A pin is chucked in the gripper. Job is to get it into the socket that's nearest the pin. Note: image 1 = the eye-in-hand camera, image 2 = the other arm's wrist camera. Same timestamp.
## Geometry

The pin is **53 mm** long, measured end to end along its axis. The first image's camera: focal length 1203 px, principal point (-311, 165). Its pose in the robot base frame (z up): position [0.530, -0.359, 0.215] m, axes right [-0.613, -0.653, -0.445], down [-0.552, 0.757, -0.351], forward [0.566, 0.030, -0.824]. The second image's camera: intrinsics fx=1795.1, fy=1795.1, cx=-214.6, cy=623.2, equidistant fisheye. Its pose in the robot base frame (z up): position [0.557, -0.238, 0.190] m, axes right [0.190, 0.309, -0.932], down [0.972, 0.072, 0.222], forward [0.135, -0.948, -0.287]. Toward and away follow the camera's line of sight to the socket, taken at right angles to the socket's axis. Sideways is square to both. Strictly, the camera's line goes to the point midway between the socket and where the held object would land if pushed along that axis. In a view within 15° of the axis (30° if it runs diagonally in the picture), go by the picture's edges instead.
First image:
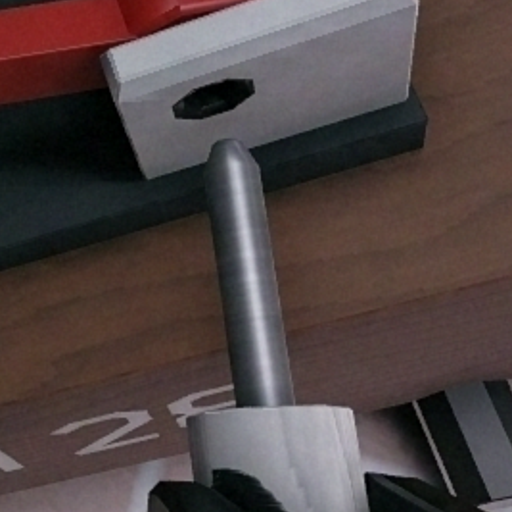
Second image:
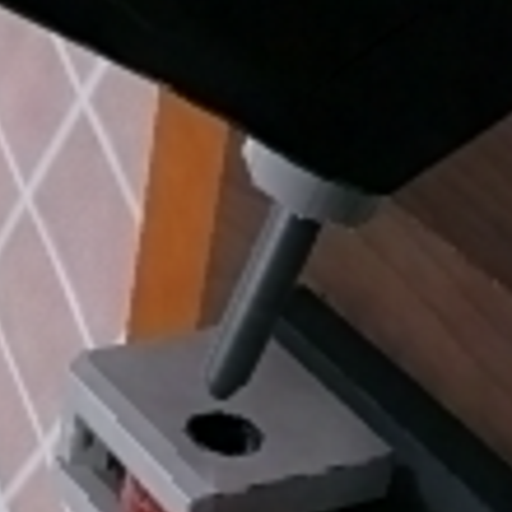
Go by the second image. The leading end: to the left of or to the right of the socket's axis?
Left

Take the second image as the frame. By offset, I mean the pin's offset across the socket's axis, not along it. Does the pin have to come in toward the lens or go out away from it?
out

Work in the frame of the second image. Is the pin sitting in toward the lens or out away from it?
in

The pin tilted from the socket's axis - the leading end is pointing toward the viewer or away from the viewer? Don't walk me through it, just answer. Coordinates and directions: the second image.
Away

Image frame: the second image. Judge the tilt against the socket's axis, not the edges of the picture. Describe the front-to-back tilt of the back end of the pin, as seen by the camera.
Leaning toward the camera

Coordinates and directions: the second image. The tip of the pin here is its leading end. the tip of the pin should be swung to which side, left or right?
right

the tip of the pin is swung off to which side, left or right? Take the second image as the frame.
left
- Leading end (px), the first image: (226, 141)
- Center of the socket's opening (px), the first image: (212, 99)
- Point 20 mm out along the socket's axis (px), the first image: (283, 280)
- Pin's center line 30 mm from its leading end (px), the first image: (272, 454)
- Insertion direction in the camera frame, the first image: [-0.14, -0.88, 0.45]
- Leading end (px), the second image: (215, 392)
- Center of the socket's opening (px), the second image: (224, 434)
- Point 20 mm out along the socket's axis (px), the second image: (256, 263)
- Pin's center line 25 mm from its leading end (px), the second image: (308, 193)
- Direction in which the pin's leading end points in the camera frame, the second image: [-0.19, 0.65, 0.73]
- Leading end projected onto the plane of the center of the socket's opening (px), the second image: (207, 439)
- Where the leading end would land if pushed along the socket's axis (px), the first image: (207, 91)

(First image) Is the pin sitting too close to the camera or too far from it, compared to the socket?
Too close
